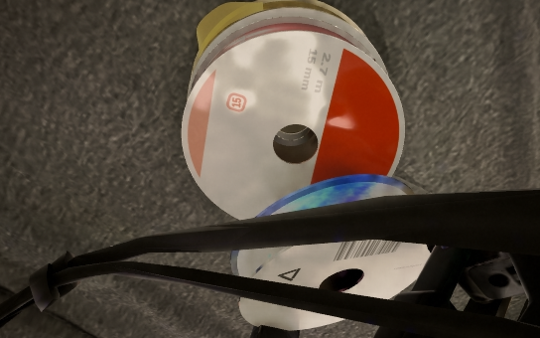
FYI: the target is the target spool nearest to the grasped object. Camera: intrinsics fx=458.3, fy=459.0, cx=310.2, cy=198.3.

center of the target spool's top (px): (295, 145)
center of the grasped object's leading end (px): (327, 241)
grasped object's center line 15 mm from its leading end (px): (339, 271)
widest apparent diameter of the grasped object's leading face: 197 px
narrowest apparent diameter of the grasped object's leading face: 100 px
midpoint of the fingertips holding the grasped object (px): (353, 257)
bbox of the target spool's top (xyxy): [181, 31, 404, 231]
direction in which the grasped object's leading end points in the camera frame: [-0.30, -0.76, 0.58]
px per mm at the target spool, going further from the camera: 2.0
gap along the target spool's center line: 34 mm
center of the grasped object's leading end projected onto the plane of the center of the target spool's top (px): (318, 196)

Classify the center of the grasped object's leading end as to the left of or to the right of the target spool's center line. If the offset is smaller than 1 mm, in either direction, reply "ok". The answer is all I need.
right

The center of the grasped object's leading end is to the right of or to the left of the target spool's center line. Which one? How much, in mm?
right, 7 mm

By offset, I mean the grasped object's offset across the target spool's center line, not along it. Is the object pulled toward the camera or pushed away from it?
pushed

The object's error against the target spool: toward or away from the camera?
Away

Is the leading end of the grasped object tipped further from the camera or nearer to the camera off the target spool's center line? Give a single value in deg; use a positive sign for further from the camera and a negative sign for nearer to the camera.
-19

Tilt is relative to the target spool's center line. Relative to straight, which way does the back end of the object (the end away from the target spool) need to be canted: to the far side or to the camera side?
Camera side

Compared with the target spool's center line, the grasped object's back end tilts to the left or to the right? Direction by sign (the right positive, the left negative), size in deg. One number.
10

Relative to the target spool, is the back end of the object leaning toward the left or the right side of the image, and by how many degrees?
Toward the right side, 10 degrees
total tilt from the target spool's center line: 21 degrees
